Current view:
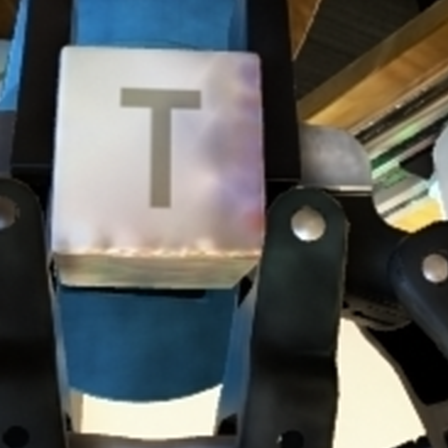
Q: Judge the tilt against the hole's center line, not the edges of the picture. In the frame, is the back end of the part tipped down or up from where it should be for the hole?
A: up
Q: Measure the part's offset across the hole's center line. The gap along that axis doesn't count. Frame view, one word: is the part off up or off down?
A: up
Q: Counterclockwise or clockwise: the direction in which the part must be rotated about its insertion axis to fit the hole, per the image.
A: clockwise
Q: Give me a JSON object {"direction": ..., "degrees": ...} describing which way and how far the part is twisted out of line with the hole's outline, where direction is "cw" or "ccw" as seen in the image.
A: {"direction": "ccw", "degrees": 2.7}
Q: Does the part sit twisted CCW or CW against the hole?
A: It sits twisted 2.7° CCW.
